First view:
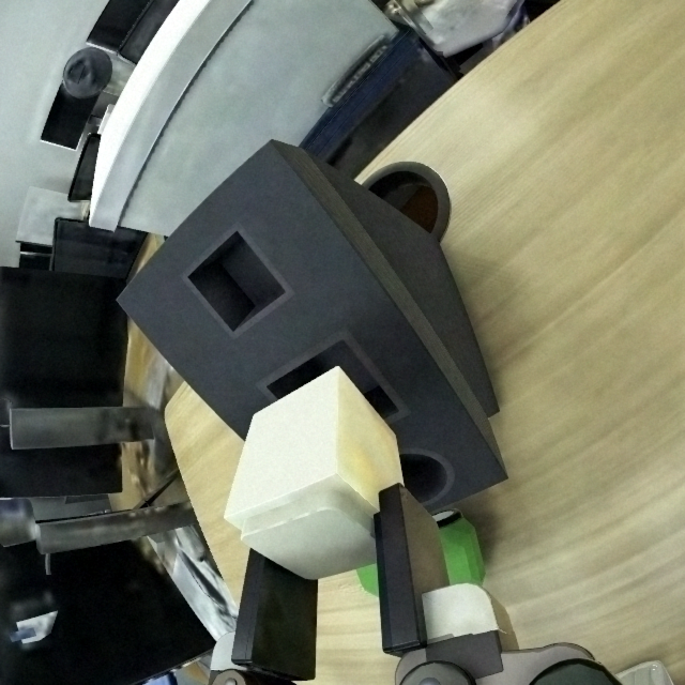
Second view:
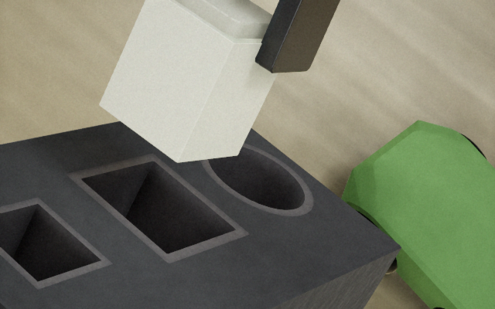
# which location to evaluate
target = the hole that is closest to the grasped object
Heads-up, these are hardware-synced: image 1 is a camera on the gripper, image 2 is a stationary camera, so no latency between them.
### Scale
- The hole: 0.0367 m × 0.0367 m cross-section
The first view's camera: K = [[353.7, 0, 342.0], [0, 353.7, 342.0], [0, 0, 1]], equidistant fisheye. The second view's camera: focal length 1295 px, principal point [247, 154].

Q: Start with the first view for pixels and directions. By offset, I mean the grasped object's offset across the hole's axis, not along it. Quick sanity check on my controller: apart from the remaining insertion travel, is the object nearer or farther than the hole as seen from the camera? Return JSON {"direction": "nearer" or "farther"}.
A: {"direction": "nearer"}
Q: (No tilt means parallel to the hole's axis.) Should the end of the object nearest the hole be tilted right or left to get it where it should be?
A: right
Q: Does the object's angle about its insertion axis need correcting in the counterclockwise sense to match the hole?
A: Yes.
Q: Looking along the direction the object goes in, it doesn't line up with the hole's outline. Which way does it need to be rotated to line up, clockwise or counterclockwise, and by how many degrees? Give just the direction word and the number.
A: counterclockwise 2
